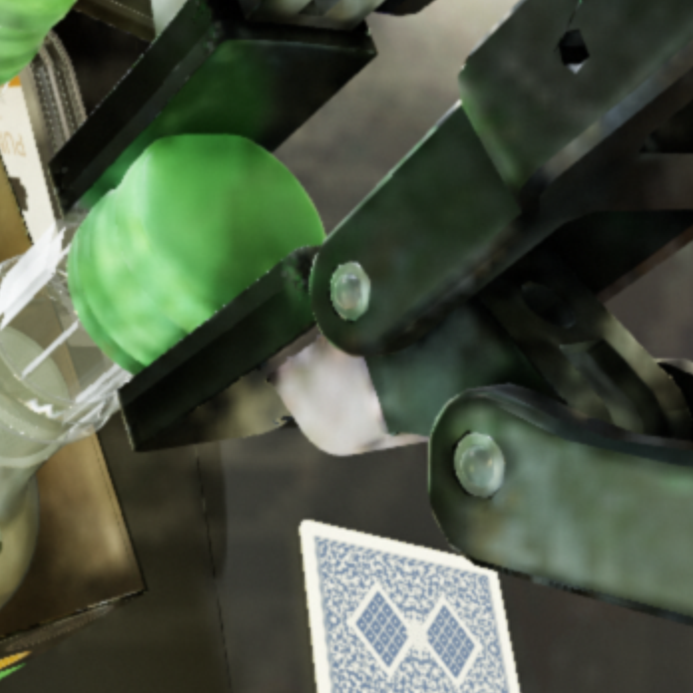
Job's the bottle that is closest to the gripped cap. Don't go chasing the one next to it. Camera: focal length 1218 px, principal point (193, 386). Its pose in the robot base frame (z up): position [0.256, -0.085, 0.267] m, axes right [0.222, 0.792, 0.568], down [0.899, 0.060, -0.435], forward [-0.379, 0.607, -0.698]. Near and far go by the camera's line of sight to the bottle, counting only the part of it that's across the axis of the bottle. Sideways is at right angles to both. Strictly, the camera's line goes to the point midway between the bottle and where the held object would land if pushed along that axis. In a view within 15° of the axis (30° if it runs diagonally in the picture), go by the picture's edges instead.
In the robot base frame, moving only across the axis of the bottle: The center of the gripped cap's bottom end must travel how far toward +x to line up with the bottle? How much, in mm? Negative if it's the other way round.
-3.0
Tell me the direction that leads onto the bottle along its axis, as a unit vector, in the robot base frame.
[0.00, 0.00, -1.00]
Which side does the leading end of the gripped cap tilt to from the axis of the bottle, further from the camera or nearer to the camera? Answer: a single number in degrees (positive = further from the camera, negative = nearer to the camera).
6
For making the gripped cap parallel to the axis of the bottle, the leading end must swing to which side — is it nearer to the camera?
Yes
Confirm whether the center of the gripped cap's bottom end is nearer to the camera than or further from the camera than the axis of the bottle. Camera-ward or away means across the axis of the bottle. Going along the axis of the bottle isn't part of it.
Further
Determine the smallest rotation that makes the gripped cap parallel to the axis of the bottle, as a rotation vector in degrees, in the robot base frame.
[-5, -4, 0]
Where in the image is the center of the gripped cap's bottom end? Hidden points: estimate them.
(160, 293)
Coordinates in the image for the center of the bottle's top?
(117, 279)
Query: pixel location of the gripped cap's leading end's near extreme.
(99, 351)
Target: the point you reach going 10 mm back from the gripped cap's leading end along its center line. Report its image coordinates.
(203, 254)
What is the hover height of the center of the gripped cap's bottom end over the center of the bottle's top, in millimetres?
2.8
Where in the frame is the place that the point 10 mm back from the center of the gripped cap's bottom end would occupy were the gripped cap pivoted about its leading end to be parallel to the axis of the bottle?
(208, 250)
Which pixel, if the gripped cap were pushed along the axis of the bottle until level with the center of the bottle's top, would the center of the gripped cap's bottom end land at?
(147, 304)
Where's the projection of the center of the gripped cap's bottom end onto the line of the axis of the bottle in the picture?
(130, 268)
